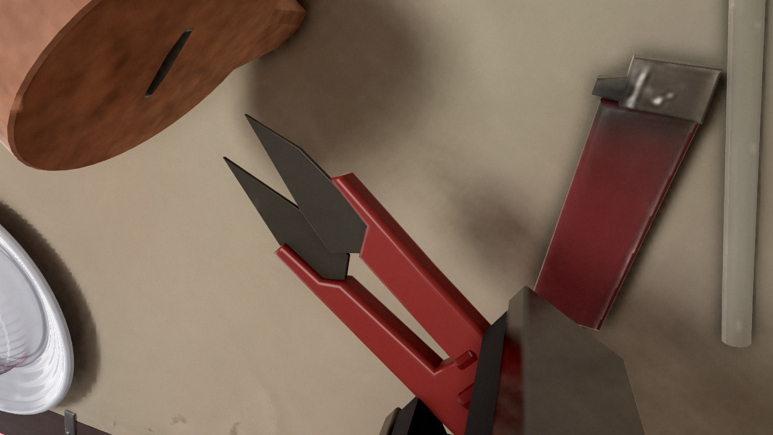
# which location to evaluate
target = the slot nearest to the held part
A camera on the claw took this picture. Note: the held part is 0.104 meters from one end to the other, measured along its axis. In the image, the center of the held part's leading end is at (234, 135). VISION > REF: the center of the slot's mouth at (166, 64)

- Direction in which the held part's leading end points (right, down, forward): [-0.69, -0.71, 0.16]
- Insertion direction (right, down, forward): [-0.68, -0.73, -0.07]
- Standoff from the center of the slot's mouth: 22.1 mm
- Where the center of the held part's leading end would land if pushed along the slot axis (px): (158, 54)
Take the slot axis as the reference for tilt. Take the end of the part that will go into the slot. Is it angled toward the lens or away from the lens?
Away from the lens
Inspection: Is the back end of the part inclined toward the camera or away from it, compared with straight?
The back end is inclined 14° toward the camera.
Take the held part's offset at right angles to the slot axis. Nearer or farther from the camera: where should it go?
farther
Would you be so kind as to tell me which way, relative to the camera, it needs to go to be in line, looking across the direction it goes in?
Away from the camera
